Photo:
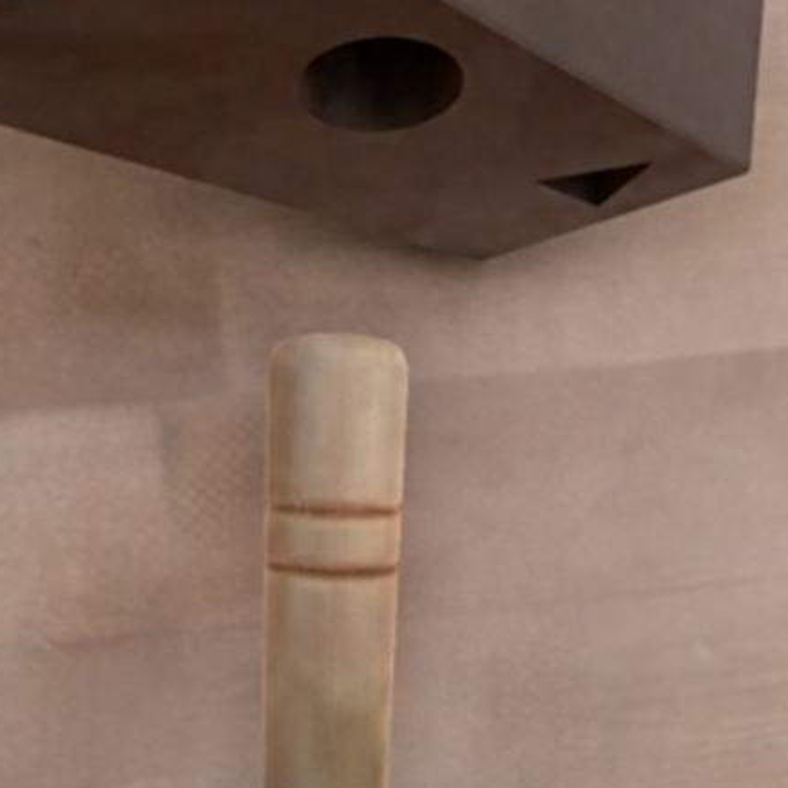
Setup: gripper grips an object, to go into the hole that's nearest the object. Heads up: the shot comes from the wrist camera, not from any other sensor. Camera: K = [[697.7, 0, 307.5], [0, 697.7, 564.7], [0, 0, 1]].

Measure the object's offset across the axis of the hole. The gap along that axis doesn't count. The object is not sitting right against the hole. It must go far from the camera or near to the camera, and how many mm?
Near to the camera, by 5 mm.
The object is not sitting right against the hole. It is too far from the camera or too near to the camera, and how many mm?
Too far from the camera, by 5 mm.
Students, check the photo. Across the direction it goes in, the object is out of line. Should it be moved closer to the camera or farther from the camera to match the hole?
Closer
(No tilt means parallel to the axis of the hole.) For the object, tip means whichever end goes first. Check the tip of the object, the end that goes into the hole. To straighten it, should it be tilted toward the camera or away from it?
Away from it
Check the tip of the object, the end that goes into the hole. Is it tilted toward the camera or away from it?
Toward the camera
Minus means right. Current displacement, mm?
4 mm
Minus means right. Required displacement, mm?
-4 mm
